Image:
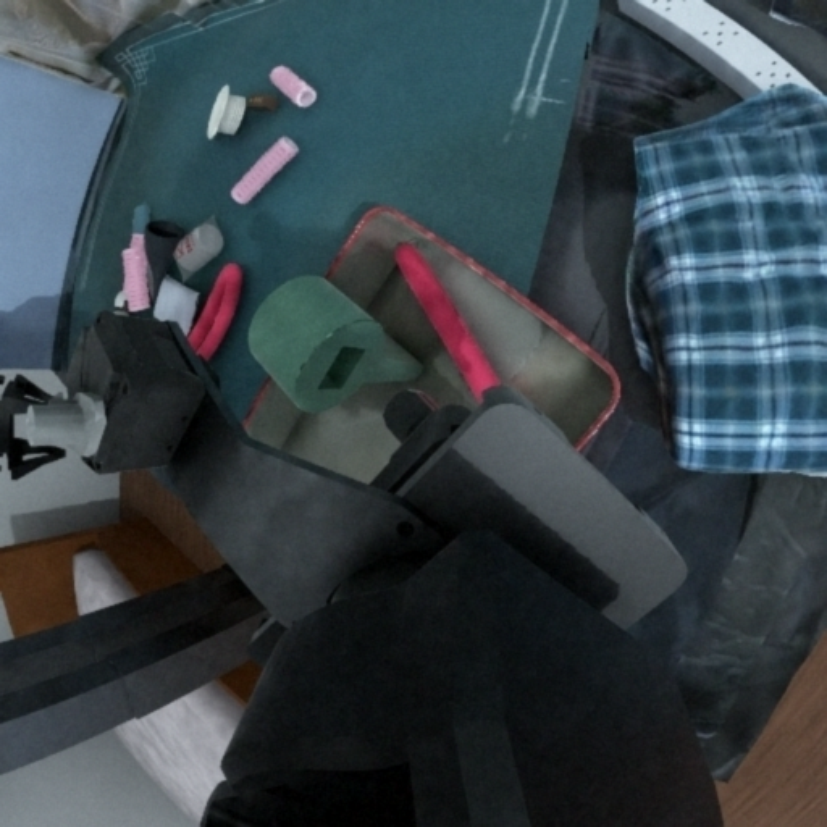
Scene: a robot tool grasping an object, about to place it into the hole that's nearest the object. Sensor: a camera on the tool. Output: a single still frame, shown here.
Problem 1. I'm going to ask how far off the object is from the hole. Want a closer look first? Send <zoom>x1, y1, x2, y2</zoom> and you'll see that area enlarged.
<zoom>270, 280, 450, 460</zoom>
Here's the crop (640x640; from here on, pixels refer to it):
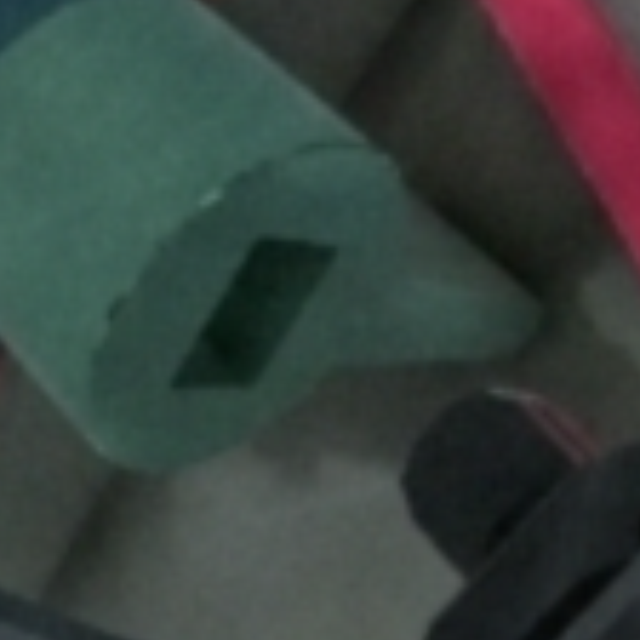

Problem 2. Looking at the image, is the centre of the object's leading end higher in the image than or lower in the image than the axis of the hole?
higher

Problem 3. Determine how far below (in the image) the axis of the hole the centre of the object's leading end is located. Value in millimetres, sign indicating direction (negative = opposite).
-7.7

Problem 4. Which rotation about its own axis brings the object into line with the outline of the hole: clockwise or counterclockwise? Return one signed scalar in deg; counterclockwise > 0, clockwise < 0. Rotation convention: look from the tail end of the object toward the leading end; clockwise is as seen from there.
4

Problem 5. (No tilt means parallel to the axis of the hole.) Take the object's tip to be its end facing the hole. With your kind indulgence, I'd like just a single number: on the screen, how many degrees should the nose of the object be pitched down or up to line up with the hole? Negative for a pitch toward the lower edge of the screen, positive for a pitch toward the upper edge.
-4°

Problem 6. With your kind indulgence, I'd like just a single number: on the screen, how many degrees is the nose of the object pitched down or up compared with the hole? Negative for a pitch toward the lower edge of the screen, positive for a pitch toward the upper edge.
+4°

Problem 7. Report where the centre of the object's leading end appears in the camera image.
(454, 426)

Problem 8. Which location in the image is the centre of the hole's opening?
(255, 315)

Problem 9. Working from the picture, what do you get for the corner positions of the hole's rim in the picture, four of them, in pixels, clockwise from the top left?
(258, 235), (341, 246), (253, 387), (167, 388)

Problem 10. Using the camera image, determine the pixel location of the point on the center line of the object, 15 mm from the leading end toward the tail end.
(527, 507)

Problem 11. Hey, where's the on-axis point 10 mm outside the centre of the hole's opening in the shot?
(300, 359)

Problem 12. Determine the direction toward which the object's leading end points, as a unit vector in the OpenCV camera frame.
[-0.64, -0.70, 0.31]

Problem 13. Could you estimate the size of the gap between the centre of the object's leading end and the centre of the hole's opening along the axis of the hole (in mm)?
33.6 mm

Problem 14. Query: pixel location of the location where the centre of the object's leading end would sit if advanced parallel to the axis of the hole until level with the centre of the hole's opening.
(292, 275)
